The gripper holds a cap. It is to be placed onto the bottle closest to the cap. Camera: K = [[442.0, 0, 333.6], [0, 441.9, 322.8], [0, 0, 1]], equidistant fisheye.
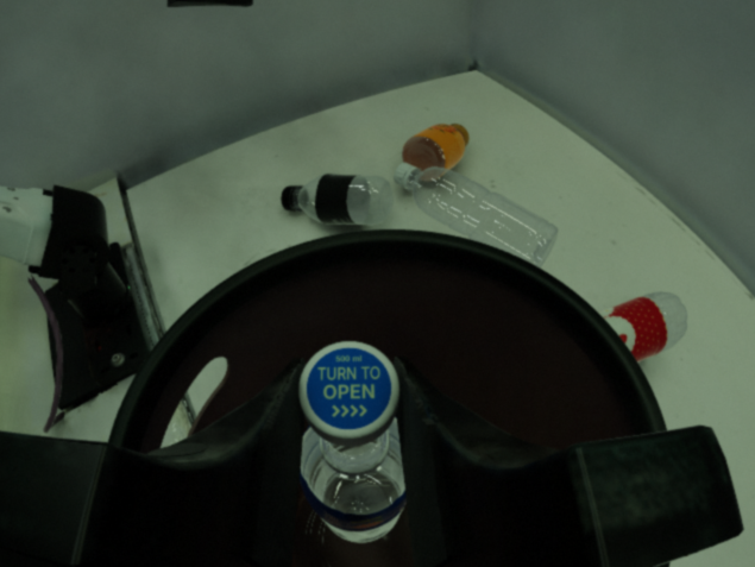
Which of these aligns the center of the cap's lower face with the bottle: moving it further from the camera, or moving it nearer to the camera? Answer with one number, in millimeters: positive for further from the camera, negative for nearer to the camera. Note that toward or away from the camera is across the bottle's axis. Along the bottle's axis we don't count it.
2.3
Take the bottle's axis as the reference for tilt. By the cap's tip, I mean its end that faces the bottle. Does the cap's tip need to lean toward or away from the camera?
It needs to lean toward the camera.
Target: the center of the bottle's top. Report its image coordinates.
(353, 428)
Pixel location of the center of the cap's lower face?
(350, 399)
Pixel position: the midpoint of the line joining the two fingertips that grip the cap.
(349, 354)
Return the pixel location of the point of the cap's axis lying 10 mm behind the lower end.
(349, 391)
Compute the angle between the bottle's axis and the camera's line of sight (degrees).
19°
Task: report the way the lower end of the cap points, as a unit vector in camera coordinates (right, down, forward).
[0.06, 0.39, 0.92]
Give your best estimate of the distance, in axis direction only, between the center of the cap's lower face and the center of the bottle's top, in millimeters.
35.7 mm
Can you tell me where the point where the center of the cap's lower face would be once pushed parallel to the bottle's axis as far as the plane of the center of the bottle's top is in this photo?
(354, 434)
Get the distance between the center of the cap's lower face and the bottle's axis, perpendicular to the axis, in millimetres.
2.3 mm
